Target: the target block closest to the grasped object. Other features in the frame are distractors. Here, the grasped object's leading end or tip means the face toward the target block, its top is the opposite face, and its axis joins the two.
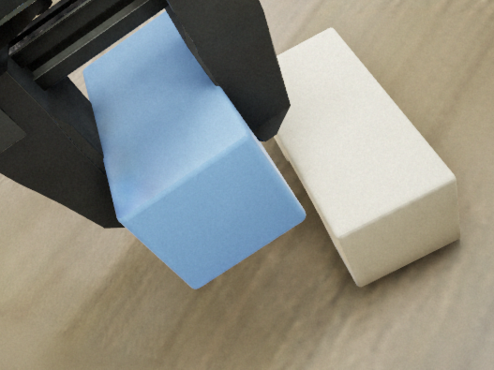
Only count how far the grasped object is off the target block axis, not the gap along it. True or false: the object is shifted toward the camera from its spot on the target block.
True
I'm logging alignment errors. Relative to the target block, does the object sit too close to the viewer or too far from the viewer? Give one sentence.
It sits too close to the viewer.
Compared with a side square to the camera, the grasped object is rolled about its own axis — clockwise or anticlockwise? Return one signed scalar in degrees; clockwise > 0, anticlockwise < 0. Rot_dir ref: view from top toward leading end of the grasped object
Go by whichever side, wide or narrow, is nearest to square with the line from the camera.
8.8
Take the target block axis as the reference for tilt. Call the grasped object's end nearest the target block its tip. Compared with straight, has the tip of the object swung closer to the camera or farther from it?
closer
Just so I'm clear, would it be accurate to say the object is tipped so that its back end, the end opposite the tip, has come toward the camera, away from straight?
No
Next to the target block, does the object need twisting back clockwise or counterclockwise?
clockwise
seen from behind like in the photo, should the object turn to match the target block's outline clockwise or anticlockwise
clockwise
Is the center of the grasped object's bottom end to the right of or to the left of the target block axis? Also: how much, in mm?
34 mm left
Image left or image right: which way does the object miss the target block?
Image left
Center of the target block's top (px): x=333, y=117
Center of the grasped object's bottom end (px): x=210, y=170
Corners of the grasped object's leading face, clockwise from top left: x=140, y=137, x=221, y=81, x=310, y=219, x=195, y=294
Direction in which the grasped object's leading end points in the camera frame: [0.48, 0.62, 0.62]
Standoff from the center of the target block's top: 7 mm
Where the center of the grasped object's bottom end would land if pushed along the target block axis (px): x=219, y=184
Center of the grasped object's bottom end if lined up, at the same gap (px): x=328, y=100
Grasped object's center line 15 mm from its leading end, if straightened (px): x=186, y=135
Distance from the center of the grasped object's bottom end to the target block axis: 34 mm
